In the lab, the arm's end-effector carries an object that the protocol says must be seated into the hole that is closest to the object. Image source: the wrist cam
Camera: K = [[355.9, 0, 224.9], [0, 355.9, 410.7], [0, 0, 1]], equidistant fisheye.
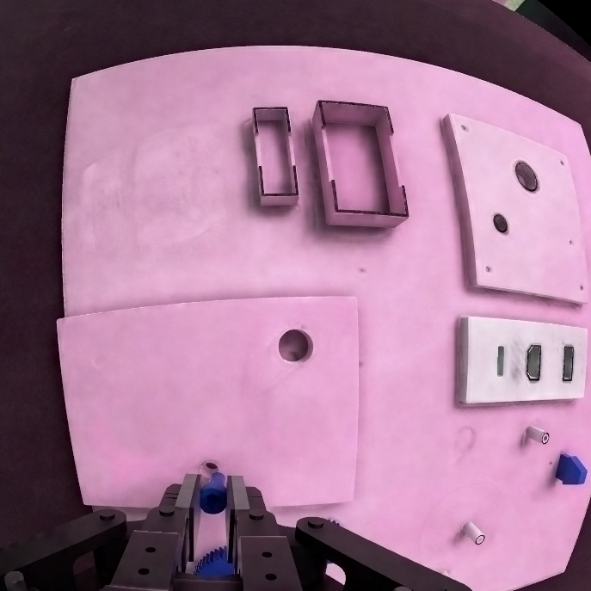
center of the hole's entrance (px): [209, 470]
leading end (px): [218, 479]
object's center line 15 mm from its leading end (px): [215, 491]
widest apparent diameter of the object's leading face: 16 px
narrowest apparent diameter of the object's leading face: 15 px
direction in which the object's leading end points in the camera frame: [0.07, -0.17, 0.98]
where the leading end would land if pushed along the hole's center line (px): [219, 475]
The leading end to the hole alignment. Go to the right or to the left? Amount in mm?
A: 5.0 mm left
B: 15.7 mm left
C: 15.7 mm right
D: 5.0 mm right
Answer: A
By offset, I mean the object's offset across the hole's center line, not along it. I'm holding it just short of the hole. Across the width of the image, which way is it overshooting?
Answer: To the right.
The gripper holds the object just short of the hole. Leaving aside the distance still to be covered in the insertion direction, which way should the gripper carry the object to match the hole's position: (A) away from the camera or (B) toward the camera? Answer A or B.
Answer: B
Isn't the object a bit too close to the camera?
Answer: No
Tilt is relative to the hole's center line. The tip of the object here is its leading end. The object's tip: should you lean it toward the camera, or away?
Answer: toward
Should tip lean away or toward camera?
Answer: toward
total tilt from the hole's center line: 3°
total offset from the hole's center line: 5.1 mm
